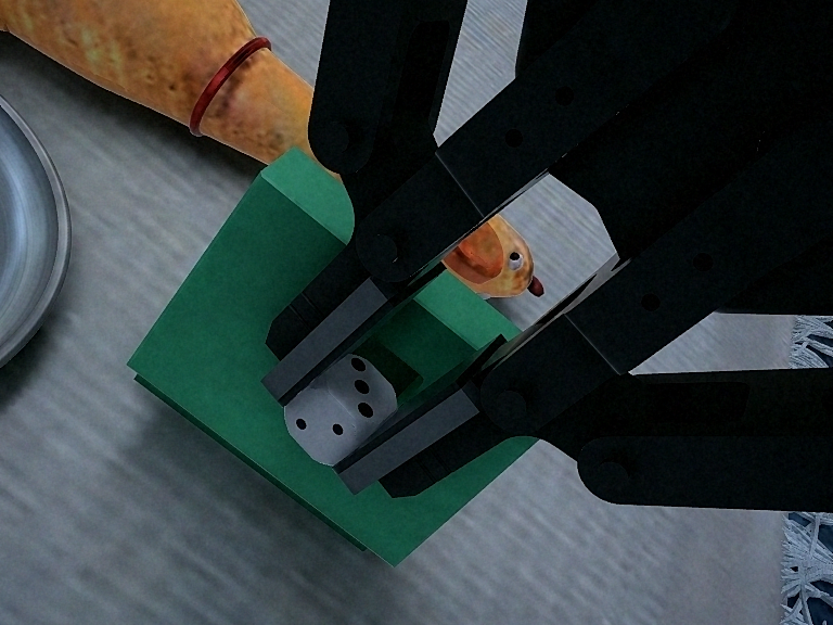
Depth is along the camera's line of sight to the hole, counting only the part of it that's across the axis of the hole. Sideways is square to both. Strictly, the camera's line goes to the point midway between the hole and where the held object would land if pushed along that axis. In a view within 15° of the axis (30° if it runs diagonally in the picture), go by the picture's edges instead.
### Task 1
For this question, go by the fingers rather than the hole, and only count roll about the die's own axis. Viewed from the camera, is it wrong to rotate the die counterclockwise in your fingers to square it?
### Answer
Yes
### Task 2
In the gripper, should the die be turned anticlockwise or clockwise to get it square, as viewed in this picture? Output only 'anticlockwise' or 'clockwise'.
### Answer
clockwise
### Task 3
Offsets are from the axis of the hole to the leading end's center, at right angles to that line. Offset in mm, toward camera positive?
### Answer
4 mm
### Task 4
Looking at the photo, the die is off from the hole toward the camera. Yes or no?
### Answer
Yes
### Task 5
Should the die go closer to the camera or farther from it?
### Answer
Farther
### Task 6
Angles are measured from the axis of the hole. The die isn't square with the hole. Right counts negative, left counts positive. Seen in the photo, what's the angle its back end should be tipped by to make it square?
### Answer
-15°
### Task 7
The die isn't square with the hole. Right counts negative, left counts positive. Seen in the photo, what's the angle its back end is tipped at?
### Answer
15°
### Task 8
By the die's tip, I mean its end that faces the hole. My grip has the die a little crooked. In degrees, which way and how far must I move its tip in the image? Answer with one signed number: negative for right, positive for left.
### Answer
15°
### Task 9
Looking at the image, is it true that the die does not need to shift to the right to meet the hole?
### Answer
Yes
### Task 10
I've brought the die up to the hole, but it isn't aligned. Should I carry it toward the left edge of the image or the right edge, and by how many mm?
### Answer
The left edge, 2 mm
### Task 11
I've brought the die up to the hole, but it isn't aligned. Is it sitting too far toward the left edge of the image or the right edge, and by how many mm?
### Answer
The right edge, 2 mm
